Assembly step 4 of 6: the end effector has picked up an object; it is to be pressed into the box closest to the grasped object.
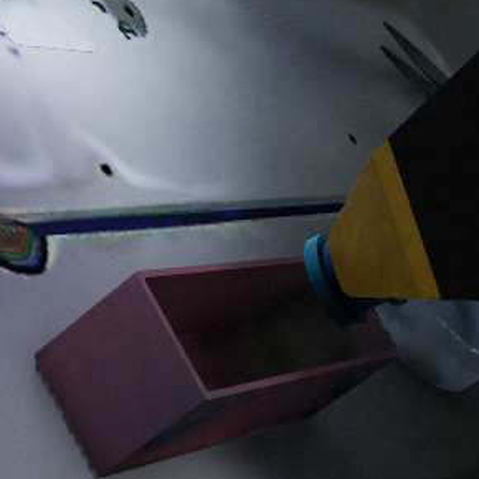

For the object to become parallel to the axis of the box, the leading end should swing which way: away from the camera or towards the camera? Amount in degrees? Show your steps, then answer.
If it were straight, the object would be seen about 64° from end-on
It's seen about 70° from end-on
Its back end leans 70 - 64 = 6° away from the camera, so its leading end points towards the camera
Final answer: 6° away
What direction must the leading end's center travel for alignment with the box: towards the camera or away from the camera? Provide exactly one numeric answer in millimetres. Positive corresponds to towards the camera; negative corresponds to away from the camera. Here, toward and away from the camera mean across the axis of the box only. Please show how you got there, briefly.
Leading end at (330, 284), box at (282, 317)
Gap along the axis ≈ 14.9 mm
Pushed straight in, it lands at (286, 316)
Its miss has a component of 3.9 px away from the camera
Scale that way ≈ 1.95 px/mm
Offset = 3.9 / 1.95 = 2.0 mm
Final answer: 2.0
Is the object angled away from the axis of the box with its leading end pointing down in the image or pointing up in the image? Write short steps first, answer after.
Leading end at (330, 284)
10 mm back along its center line: (365, 267)
If it were straight, that would be at (360, 261)
The difference has a component of 7.8 px down in the image
At about 4.19 px/mm, that's 7.8 / 4.19 = 1.9 mm
Its back end leans asin(1.9 / 10) = 11° that way, so its leading end points up in the image
Final answer: up
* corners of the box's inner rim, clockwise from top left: (142, 277), (341, 257), (396, 350), (207, 392)
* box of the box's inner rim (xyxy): [142, 257, 396, 392]
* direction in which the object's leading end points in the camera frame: [-0.86, 0.40, 0.33]
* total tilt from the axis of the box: 12°
